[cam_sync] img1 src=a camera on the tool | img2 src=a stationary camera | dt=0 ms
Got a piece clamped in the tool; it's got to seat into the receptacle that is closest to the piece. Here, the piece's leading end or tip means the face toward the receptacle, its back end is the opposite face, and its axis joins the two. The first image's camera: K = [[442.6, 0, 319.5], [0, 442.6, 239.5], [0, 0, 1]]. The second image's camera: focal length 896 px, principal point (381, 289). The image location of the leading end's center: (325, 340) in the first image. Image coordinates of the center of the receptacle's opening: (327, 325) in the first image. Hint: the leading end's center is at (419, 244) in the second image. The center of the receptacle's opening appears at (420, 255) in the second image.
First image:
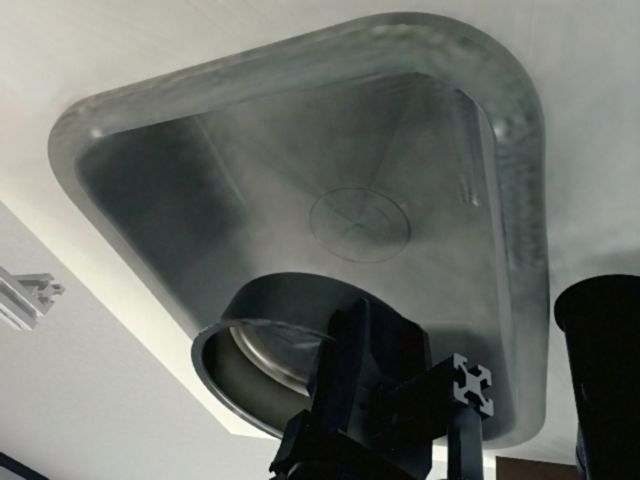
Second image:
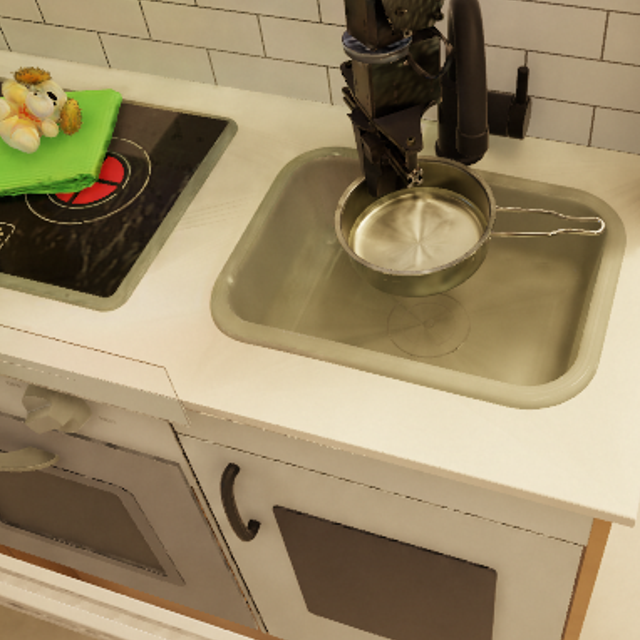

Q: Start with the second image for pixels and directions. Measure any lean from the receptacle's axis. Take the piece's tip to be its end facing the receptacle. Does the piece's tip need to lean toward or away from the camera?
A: It needs to lean toward the camera.
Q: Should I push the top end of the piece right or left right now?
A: Right
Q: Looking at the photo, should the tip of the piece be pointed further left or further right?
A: It should be pointed further left.
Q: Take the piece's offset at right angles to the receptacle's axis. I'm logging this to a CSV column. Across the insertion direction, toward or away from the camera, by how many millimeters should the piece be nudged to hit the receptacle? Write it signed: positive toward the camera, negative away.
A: 2.1
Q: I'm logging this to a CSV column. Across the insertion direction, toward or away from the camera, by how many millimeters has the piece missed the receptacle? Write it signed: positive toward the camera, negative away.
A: -2.1
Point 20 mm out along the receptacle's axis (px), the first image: (316, 363)
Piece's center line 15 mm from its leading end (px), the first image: (315, 369)
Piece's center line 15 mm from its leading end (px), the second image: (416, 228)
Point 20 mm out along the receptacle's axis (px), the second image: (419, 234)
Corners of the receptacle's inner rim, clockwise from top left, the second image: (306, 146), (618, 201), (570, 399), (208, 313)
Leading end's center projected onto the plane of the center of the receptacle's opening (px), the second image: (419, 253)
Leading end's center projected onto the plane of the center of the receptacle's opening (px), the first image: (330, 324)
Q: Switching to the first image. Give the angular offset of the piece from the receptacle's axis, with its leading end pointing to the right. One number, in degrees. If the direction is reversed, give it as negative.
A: 3.9
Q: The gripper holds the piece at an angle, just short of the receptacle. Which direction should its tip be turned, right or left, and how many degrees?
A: Left, 3.9 degrees
